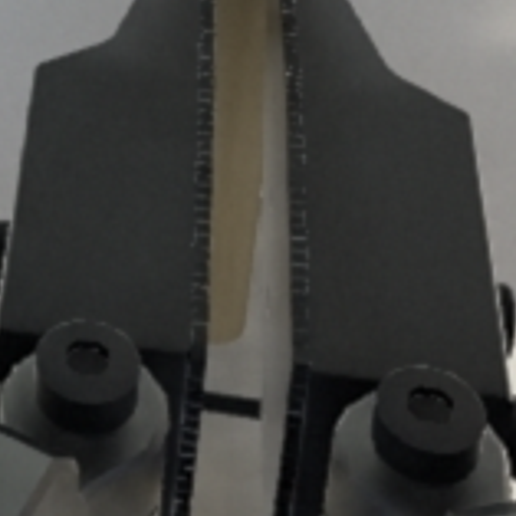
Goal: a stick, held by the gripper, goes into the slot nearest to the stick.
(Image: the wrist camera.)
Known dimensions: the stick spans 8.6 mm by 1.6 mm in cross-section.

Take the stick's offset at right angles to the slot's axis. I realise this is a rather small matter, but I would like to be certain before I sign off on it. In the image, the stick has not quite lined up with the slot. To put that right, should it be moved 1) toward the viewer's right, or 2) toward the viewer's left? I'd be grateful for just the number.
1
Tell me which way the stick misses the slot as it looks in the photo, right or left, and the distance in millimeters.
Left, 5.0 millimeters
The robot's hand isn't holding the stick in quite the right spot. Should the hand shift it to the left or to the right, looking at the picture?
It should shift it to the right.
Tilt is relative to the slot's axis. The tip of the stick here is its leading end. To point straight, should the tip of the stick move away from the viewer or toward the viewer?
toward
